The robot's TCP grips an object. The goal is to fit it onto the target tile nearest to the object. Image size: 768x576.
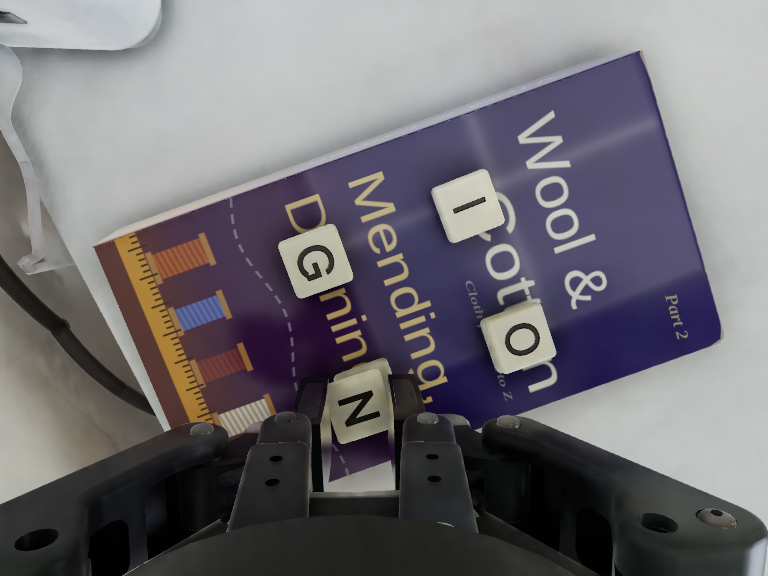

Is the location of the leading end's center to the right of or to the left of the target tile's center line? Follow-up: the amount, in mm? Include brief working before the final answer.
Leading end at (359, 404), target tile at (369, 395)
Gap along the axis ≈ 10.0 mm
Pushed straight on, it lands at (359, 394)
Its miss has a component of 9.9 px to the left
Scale that way ≈ 2.99 px/mm
Offset = 9.9 / 2.99 = 3.3 mm
Answer: Left, 3.3 mm

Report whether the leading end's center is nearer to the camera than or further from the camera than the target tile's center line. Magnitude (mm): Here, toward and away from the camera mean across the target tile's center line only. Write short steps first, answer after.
Leading end at (359, 404), target tile at (369, 395)
Gap along the axis ≈ 10.0 mm
Pushed straight on, it lands at (359, 394)
Its miss has a component of 1.2 px nearer to the camera
Scale that way ≈ 2.9 px/mm
Offset = 1.2 / 2.9 = 0.4 mm
Answer: Nearer, 0.4 mm

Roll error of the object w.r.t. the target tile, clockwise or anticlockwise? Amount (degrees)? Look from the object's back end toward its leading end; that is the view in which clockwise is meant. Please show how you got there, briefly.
Across its leading end, its midline runs from (330, 413) to (387, 394)
Matched to the target tile, that would run from (330, 414) to (387, 393)
So it's rolled about 2° clockwise
Answer: Clockwise, 2°

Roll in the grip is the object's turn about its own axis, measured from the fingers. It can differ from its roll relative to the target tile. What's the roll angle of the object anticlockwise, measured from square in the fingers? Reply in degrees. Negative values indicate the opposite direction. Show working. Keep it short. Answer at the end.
Across its leading end, its midline runs from (330, 413) to (387, 394)
Square in the fingers, that would run from (328, 404) to (389, 403)
So it's rolled about 18° anticlockwise
Answer: +18
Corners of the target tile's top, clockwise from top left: (331, 379), (386, 358), (406, 411), (352, 431)
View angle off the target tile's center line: 18°
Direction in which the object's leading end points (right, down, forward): [-0.04, -0.14, 0.99]
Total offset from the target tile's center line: 3.3 mm
